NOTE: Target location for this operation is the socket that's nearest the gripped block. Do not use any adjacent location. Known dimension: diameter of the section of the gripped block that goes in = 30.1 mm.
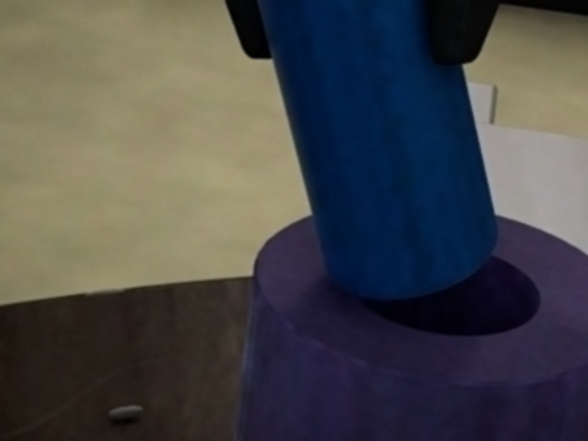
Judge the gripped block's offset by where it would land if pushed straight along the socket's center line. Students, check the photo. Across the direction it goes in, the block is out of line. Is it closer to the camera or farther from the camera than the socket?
Closer
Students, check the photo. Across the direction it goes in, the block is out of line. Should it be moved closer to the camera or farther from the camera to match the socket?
Farther
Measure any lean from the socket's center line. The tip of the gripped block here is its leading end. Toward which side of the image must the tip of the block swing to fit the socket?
Left
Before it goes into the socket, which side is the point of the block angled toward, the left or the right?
It's angled toward the right.
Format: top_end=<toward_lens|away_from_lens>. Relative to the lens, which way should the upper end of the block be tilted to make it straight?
top_end=away_from_lens
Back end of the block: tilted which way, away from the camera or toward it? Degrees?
Toward the camera, 7°
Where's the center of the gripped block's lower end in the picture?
(412, 251)
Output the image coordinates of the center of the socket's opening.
(443, 287)
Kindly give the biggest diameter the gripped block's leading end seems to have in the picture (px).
176
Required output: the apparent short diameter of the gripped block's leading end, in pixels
93
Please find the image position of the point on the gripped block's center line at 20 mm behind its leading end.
(388, 151)
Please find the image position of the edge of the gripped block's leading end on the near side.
(408, 301)
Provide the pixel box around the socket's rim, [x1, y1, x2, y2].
[345, 241, 540, 336]
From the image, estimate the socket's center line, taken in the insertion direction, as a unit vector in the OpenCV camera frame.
[-0.12, 0.87, 0.47]
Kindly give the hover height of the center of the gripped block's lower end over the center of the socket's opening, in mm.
6.7
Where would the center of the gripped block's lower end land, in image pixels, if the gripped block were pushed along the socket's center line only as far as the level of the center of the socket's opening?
(407, 286)
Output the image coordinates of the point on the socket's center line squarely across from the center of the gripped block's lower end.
(448, 252)
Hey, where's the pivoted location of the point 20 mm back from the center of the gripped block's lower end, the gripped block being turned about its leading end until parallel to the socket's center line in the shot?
(428, 144)
